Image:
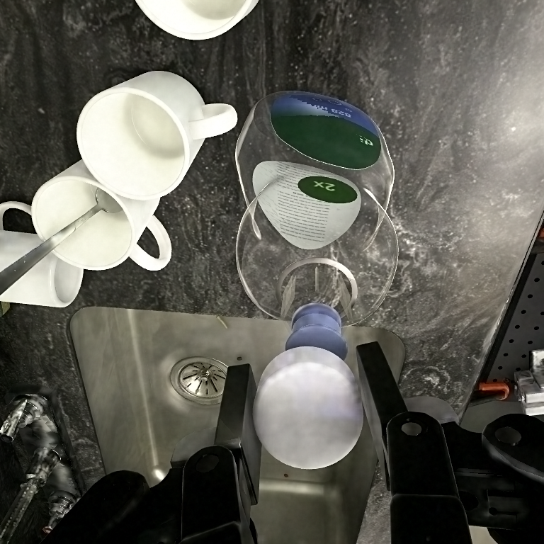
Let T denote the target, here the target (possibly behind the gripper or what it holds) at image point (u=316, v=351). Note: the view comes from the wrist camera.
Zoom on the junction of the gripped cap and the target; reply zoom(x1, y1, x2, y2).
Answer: zoom(170, 290, 400, 520)
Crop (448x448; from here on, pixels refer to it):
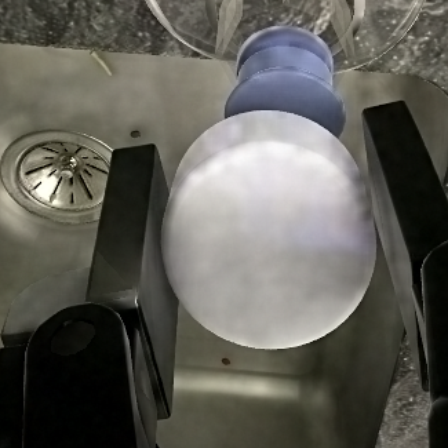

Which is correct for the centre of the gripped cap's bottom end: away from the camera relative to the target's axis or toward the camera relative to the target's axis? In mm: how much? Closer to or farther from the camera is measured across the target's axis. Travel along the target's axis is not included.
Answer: away, 8 mm

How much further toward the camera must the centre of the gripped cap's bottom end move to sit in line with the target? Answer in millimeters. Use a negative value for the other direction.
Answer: 8

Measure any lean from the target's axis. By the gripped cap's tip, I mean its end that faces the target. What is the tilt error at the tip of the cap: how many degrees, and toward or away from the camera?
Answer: 27° away from the camera

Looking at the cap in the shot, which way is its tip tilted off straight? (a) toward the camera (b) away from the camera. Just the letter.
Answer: b
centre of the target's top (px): [284, 119]
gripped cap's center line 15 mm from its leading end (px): [267, 242]
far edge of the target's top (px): [284, 164]
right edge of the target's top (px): [347, 120]
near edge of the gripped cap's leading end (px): [267, 109]
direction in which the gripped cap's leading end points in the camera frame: [0.08, -0.09, 0.99]
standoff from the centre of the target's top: 12 mm
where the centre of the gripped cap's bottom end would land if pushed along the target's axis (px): [268, 154]
